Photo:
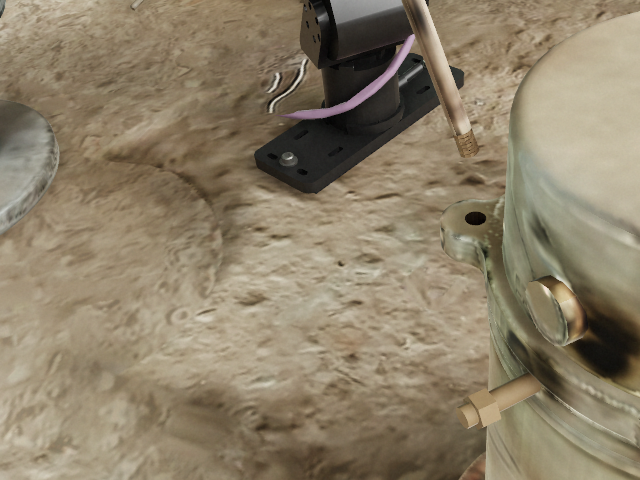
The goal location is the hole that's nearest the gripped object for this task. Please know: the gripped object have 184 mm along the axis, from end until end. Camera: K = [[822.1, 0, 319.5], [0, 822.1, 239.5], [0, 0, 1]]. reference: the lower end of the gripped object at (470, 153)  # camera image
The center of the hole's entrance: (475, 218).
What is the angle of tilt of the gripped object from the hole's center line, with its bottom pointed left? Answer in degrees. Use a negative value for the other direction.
-18
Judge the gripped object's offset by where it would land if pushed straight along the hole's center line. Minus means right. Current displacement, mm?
1.6 mm
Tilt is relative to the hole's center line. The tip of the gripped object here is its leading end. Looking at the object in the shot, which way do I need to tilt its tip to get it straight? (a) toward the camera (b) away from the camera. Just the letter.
b
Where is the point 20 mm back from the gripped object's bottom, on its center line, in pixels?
(445, 88)
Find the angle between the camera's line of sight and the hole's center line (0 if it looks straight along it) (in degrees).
49
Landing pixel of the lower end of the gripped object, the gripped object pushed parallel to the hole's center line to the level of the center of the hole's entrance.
(469, 216)
